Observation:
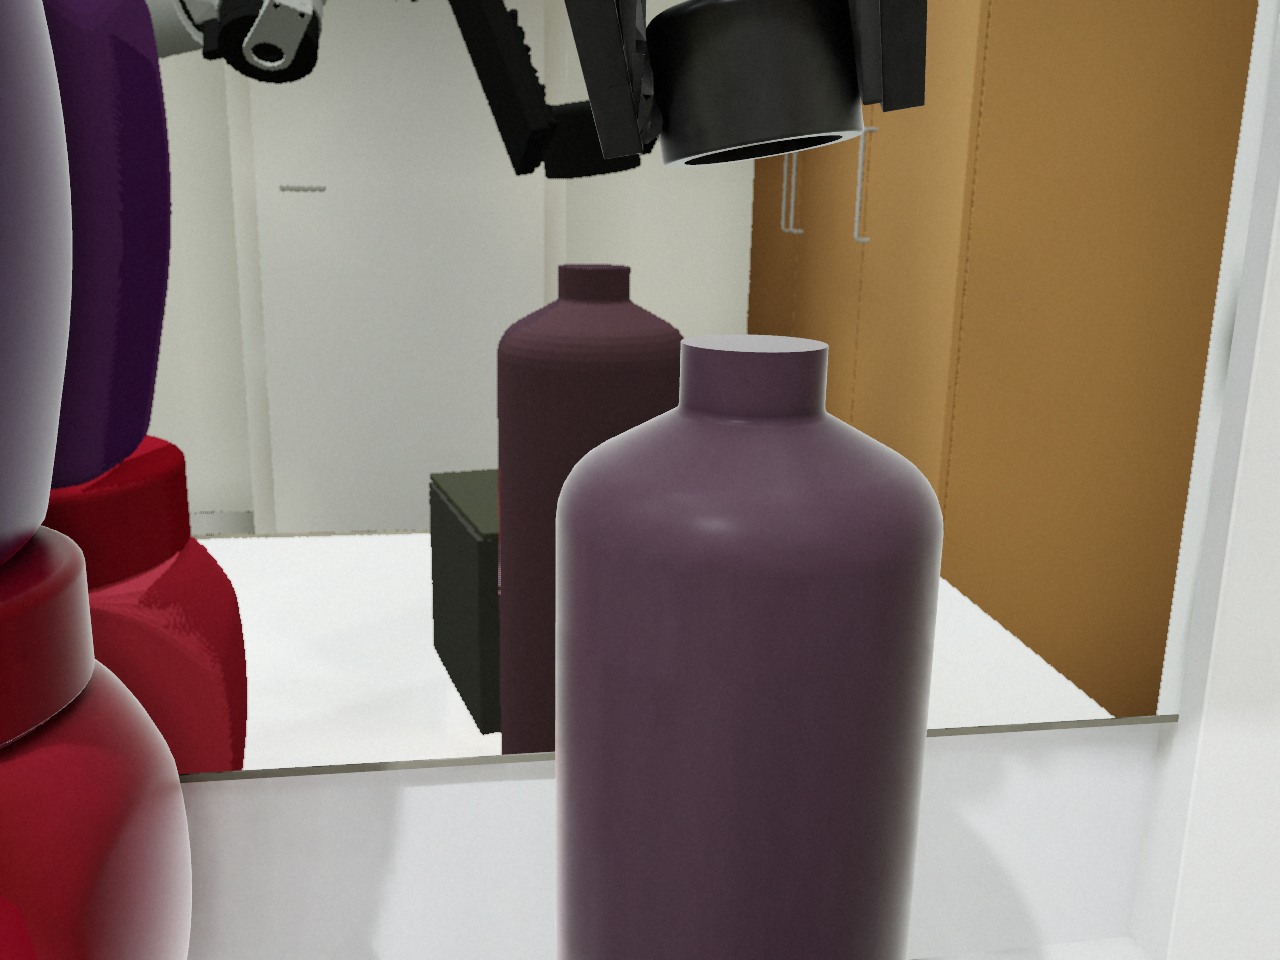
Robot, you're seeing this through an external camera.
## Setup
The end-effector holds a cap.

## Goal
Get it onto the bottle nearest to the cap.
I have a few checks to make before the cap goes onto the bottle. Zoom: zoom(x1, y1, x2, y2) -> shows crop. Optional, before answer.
zoom(500, 0, 1090, 590)
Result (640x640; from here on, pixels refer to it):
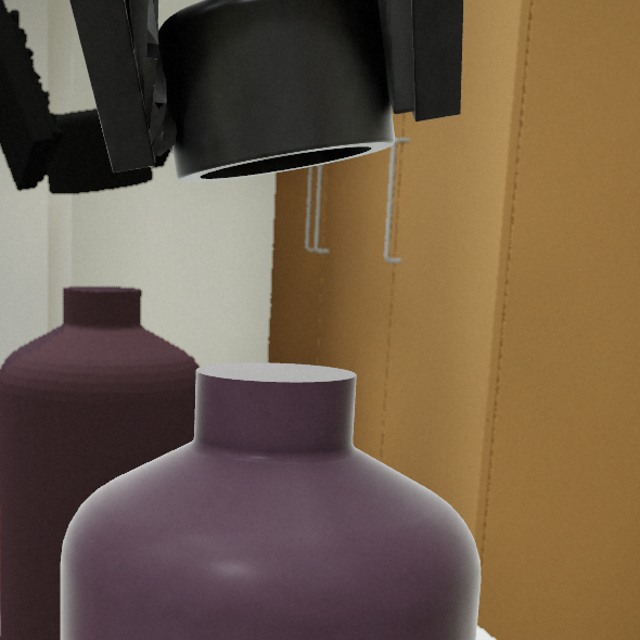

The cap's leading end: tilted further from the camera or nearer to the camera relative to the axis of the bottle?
Nearer

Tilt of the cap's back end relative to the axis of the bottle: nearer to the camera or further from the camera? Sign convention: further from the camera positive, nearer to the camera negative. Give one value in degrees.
2

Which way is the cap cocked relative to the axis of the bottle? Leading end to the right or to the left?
Right
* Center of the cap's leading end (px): [284, 163]
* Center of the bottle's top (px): [275, 371]
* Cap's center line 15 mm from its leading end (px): [271, 63]
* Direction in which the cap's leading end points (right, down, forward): [0.15, 0.97, 0.18]
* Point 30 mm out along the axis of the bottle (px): [283, 181]
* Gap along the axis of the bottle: 33 mm
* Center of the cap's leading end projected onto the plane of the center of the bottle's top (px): [276, 373]
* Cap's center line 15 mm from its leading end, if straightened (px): [289, 61]
